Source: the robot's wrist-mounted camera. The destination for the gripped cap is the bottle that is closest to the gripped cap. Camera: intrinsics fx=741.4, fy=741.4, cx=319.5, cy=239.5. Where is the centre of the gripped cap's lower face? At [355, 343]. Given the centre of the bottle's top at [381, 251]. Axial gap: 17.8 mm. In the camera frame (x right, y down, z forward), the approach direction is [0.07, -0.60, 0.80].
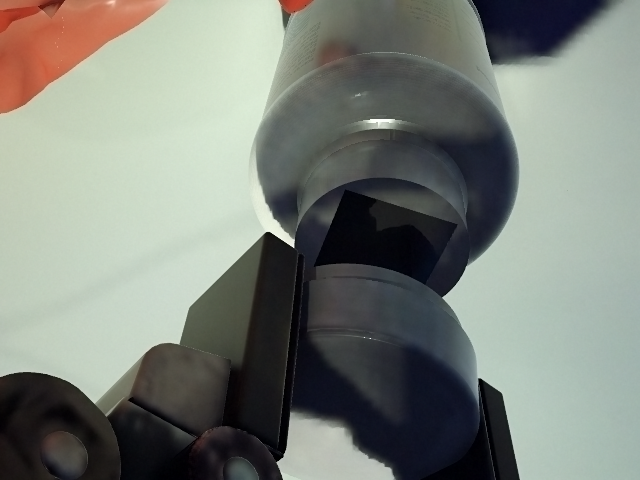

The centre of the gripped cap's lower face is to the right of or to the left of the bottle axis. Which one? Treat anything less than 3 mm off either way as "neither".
left
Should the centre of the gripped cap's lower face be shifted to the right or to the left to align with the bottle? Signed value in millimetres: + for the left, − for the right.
-4.0
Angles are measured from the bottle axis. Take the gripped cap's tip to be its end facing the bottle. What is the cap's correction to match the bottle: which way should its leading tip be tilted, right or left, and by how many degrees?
Left, 3 degrees
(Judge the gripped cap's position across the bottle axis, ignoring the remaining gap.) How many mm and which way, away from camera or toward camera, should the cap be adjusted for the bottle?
5.8 mm toward the camera.
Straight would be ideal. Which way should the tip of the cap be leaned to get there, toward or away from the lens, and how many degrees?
Away from the lens, 4°
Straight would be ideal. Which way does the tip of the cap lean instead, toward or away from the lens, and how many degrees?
Toward the lens, 4°
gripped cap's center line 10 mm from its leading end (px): [349, 391]
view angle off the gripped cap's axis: 49°
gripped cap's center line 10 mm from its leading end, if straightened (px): [352, 388]
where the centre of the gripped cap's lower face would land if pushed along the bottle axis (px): [358, 275]
